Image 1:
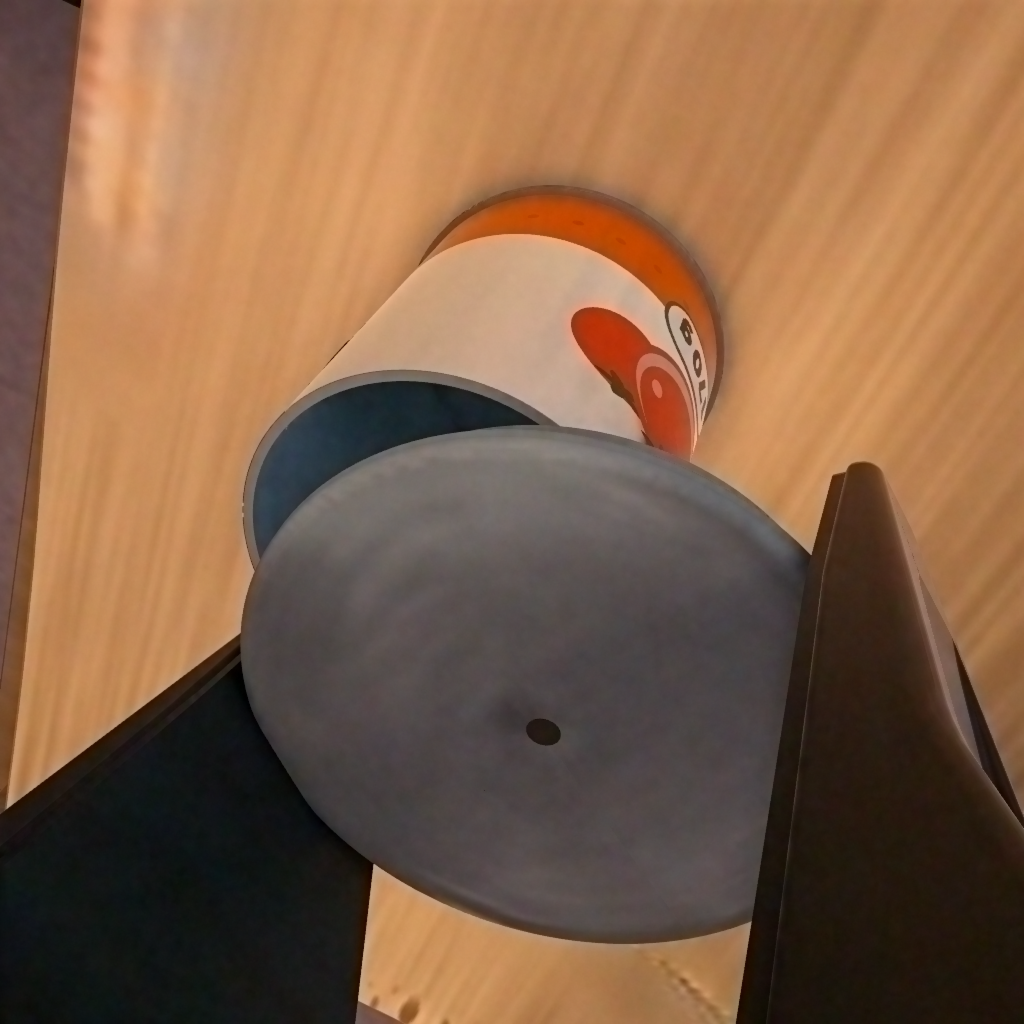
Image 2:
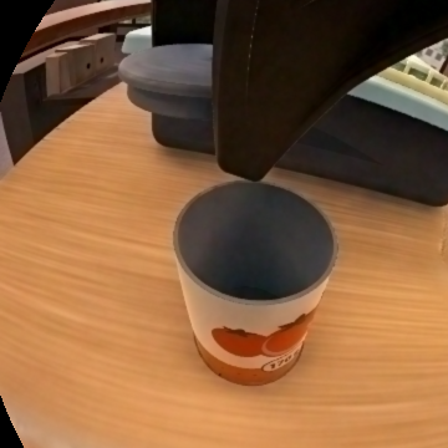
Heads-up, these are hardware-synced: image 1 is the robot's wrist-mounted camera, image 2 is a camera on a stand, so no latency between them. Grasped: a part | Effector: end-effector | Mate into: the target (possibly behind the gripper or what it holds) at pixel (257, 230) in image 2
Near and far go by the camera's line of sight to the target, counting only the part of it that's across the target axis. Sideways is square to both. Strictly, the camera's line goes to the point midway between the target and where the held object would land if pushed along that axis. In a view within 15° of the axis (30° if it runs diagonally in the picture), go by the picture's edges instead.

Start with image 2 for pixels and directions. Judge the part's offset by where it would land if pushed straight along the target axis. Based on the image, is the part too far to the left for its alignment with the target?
Yes

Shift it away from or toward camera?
Toward

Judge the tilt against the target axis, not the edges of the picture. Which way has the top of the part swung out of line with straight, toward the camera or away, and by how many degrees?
Away from the camera, 2°

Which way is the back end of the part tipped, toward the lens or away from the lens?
Away from the lens
